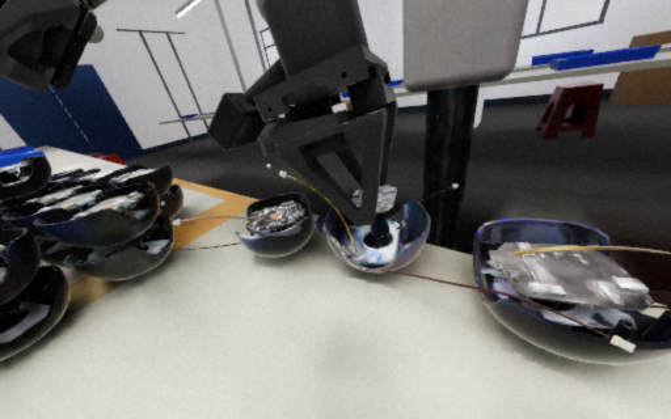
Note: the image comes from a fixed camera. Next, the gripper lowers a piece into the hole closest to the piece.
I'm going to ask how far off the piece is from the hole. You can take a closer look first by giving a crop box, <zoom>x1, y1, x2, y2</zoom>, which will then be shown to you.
<zoom>320, 180, 460, 320</zoom>
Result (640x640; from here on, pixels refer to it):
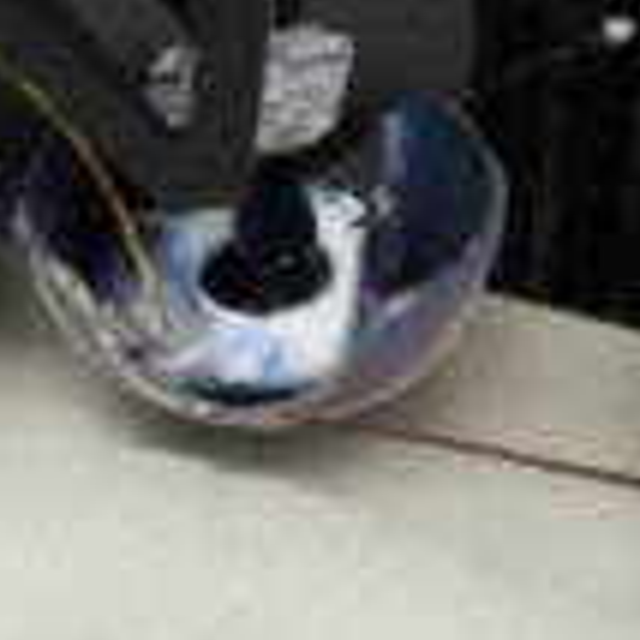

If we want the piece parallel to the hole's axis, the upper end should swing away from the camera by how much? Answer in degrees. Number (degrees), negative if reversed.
-5
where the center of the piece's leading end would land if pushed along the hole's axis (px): (279, 261)
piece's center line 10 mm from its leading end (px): (267, 195)
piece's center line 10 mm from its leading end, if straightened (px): (275, 197)

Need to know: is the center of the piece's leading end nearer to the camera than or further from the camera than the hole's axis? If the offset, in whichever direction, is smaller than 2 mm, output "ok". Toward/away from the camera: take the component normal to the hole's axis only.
further

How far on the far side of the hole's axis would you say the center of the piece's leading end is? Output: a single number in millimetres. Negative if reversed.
3

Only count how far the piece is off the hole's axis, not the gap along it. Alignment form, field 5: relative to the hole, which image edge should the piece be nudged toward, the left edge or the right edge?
Left edge
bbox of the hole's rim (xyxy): [197, 236, 322, 313]
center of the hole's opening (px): (259, 273)
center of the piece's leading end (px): (278, 239)
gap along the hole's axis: 5 mm
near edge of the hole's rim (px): (261, 314)

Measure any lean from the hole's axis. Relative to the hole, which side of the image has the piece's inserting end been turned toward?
Right

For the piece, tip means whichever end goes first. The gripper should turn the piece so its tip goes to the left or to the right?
So the tip goes to the left.
